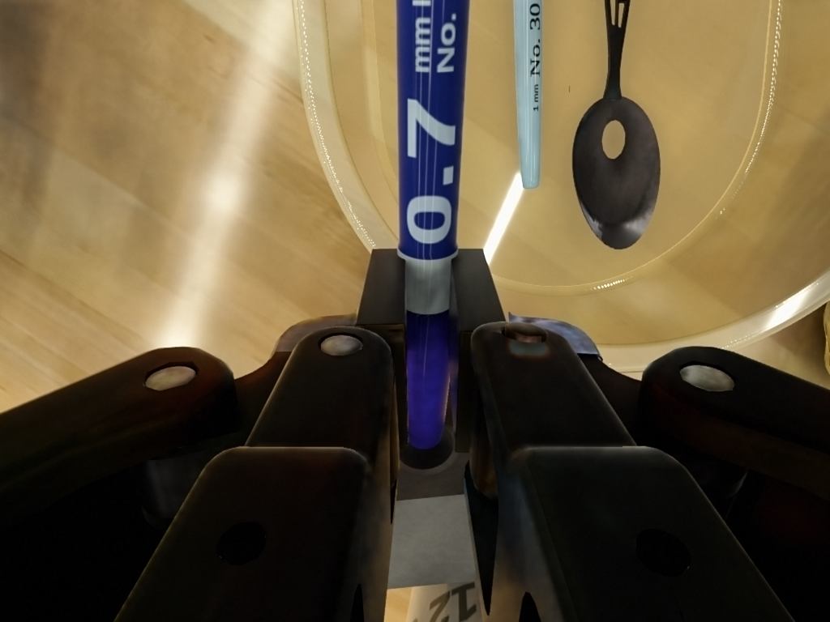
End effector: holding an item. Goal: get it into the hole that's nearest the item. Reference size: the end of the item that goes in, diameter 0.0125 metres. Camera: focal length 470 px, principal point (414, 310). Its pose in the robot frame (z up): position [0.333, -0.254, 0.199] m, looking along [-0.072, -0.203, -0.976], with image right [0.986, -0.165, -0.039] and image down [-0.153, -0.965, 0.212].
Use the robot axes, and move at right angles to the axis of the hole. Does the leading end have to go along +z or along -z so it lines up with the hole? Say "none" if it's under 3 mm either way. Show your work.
Move right ≈ -0.2 mm, along [0.99, -0.08, -0.06]
Move to the far side ≈ -0.6 mm, along [-0.02, 0.40, -0.92]
z: -0.2 × -0.06 + -0.6 × -0.92 = 0.6 mm
Answer: none
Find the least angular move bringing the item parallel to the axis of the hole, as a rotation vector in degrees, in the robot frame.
[0, -2, 4]
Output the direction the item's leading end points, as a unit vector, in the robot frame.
[-0.17, -0.90, -0.40]
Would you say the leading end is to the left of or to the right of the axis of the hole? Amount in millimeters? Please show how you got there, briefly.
Leading end at (423, 434), hole at (423, 444)
Gap along the axis ≈ 3.2 mm
Pushed straight in, it lands at (424, 442)
Its miss has a component of 0.6 px right
Scale that way ≈ 3.71 px/mm
Offset = 0.6 / 3.71 = 0.2 mm
Answer: right, 0.2 mm
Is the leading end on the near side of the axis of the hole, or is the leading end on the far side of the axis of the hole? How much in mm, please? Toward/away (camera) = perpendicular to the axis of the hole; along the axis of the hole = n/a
far side, 0.6 mm
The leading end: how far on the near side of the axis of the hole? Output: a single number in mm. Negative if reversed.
-0.6
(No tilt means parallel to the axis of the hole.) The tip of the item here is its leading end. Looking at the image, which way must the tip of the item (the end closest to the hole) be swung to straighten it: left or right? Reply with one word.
right
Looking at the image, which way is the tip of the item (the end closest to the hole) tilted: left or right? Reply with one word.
left
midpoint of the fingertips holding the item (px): (425, 294)
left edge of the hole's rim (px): (394, 446)
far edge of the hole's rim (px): (422, 421)
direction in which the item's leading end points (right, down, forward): [0.00, 0.81, 0.58]
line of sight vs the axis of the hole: 39°
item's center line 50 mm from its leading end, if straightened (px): (410, 272)
